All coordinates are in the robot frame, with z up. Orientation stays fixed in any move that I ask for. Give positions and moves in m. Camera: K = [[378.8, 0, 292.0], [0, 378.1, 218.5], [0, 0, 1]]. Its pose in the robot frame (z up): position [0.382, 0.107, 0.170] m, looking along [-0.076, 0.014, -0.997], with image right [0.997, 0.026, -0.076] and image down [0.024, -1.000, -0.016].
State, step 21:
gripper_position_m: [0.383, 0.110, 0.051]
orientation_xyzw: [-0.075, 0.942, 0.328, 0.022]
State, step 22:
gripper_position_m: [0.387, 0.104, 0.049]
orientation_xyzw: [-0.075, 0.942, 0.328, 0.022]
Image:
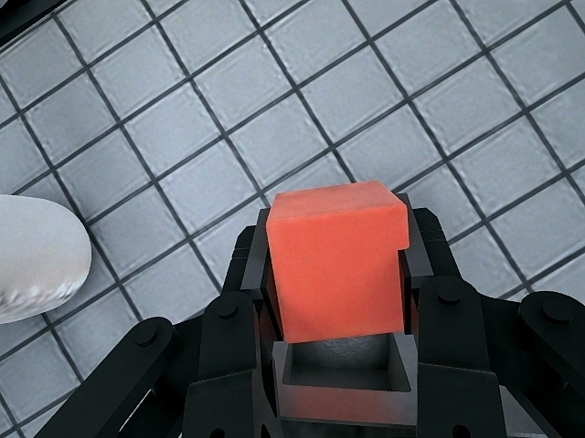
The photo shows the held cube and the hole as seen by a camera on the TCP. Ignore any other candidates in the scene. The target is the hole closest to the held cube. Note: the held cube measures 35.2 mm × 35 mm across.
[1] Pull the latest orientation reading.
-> [-0.075, 0.942, 0.328, 0.022]
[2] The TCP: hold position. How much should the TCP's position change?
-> [0.000, 0.000, 0.000]
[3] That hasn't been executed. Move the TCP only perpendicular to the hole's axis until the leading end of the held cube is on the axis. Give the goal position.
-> [0.388, 0.104, 0.049]
